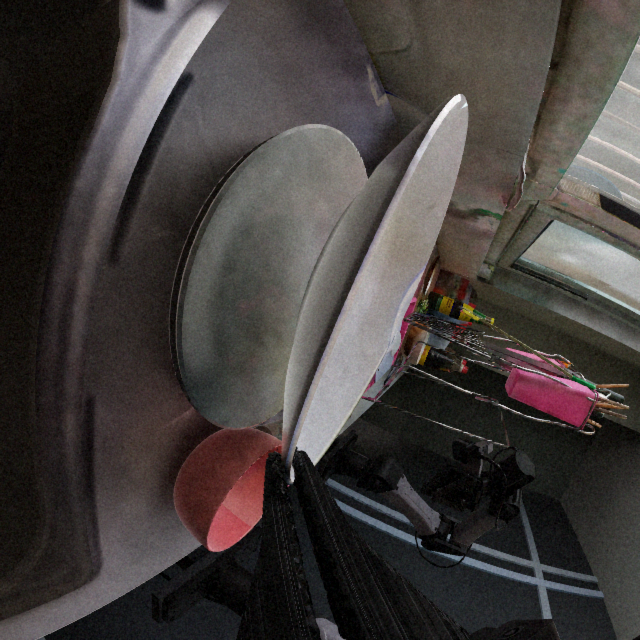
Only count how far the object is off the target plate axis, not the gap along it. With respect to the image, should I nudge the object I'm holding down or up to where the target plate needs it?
down
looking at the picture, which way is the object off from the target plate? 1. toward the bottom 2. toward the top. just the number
2
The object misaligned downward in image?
No
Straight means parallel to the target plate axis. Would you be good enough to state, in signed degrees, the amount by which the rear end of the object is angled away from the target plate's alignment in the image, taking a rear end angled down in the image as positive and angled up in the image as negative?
+4.7°
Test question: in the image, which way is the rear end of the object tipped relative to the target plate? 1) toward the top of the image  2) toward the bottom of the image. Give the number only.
2
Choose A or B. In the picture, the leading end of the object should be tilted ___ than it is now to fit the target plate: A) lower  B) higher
A
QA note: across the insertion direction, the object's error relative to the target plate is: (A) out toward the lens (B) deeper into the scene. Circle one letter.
A
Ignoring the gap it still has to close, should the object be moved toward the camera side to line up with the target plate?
No
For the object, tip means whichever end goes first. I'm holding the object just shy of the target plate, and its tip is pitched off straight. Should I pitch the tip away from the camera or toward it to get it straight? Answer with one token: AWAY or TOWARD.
AWAY
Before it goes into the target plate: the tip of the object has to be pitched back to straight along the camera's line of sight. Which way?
Away from the lens
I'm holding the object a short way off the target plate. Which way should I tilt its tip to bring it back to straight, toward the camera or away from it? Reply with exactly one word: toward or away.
away
